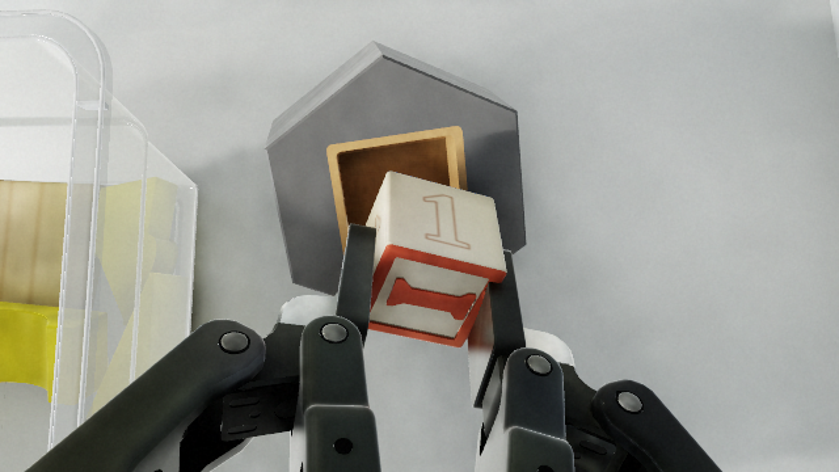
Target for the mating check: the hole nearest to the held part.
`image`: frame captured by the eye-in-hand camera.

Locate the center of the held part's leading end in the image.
[423, 223]
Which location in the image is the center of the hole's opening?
[402, 199]
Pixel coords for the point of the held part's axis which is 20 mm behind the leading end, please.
[425, 274]
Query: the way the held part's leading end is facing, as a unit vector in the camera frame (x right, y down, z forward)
[-0.03, -0.66, 0.75]
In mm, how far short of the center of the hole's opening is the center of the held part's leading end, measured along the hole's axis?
9.7 mm
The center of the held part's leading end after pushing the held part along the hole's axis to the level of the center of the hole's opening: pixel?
[418, 212]
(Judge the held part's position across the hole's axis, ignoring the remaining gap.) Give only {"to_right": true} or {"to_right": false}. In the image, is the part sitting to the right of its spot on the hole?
{"to_right": true}
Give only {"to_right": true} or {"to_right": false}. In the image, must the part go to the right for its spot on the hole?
{"to_right": false}
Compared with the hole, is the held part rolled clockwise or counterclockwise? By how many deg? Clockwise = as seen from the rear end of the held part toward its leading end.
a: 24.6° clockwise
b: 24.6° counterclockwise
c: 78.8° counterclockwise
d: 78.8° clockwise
a
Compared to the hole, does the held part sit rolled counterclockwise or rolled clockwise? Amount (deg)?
24.6° clockwise
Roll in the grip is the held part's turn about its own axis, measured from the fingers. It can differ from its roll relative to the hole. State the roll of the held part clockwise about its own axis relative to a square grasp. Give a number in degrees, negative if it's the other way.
7.4
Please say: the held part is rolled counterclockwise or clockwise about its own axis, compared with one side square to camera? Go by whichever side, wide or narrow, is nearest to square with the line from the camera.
clockwise
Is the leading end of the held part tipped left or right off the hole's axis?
right
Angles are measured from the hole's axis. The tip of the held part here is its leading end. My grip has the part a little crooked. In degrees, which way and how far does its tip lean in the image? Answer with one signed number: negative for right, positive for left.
-11.7°
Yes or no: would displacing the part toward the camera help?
Yes
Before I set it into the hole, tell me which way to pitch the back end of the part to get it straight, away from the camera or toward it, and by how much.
Toward the camera by 17.5°
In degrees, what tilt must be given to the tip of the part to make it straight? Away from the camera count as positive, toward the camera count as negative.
+17.5°
